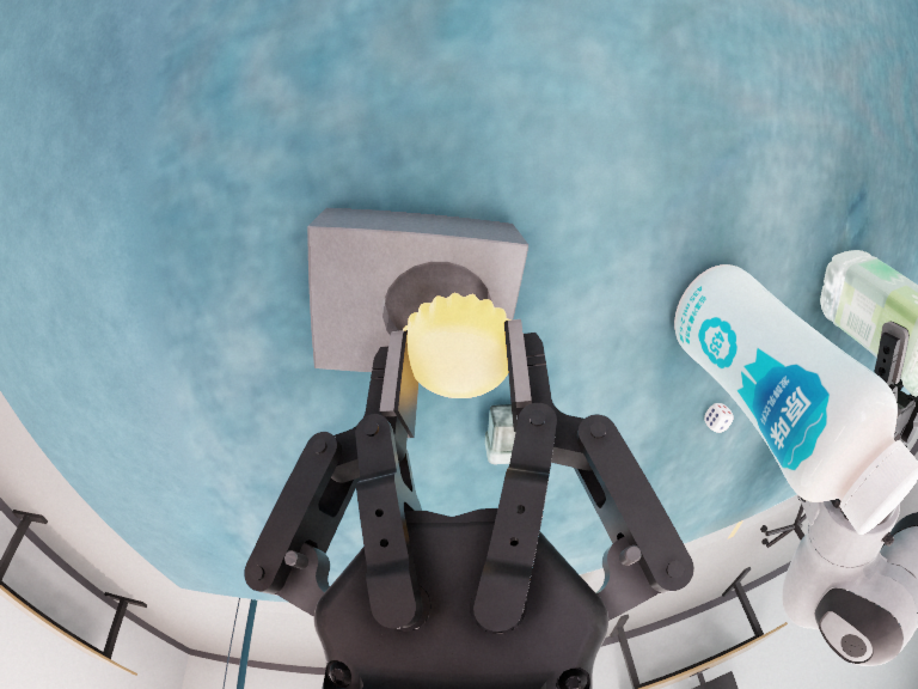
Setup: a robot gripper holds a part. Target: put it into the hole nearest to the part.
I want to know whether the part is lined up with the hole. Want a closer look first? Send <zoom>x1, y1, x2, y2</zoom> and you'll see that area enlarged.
<zoom>320, 210, 600, 490</zoom>
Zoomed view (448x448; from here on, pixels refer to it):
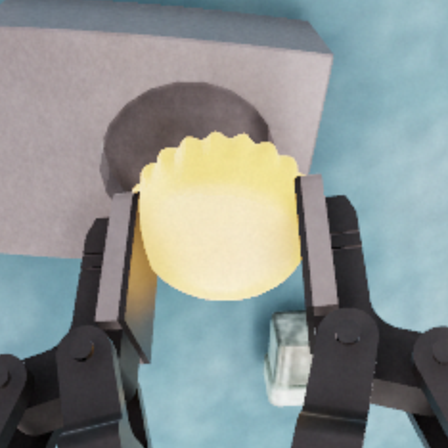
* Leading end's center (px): (224, 202)
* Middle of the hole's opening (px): (188, 164)
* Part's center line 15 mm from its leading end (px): (222, 240)
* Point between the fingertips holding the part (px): (222, 224)
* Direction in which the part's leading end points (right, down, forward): [0.03, -0.63, 0.77]
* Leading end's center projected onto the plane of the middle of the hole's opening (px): (219, 173)
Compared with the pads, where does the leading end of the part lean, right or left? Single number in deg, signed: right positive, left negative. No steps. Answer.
0
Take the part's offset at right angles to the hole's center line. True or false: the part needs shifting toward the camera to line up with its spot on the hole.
True
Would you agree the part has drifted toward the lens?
No
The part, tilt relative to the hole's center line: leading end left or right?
Right
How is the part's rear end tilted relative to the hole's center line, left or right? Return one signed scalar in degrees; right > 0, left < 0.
-7
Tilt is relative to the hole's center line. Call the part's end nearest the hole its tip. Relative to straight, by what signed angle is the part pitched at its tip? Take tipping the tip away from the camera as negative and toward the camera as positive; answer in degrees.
+7°
